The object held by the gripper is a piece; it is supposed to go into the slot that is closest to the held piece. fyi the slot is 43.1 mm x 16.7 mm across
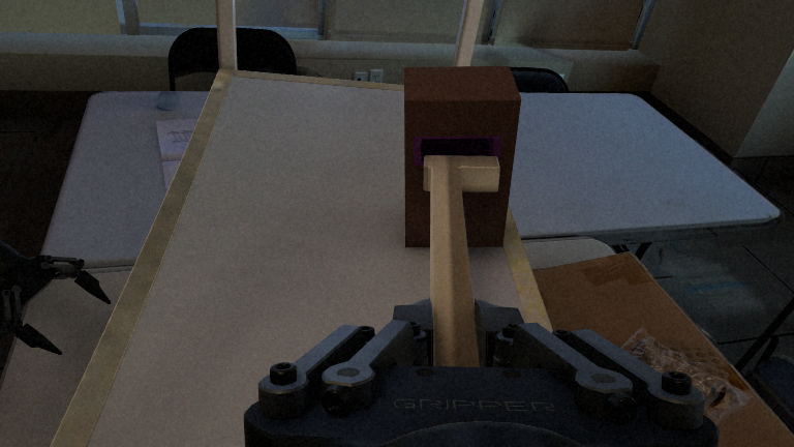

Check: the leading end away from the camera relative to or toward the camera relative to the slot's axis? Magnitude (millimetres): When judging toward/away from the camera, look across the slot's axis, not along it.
Away, 3 mm
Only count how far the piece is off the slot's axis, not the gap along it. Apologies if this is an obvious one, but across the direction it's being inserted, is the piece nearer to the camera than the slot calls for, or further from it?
further
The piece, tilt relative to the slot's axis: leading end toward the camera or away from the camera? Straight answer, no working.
Away
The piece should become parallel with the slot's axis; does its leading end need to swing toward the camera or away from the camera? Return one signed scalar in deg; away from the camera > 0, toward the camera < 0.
-7.4
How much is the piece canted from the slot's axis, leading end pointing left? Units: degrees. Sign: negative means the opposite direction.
-1.1
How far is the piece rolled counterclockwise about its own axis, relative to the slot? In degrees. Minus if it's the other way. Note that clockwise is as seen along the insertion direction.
0.0
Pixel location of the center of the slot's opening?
(457, 151)
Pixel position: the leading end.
(460, 167)
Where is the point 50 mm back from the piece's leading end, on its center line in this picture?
(464, 209)
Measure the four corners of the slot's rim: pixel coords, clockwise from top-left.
(421, 139), (494, 138), (491, 162), (420, 163)
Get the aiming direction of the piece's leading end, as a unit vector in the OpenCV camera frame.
[0.05, -0.51, 0.86]
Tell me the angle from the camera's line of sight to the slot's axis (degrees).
30.9 deg
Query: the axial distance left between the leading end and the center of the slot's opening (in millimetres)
13 mm
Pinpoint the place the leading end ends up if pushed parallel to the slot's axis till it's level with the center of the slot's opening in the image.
(458, 155)
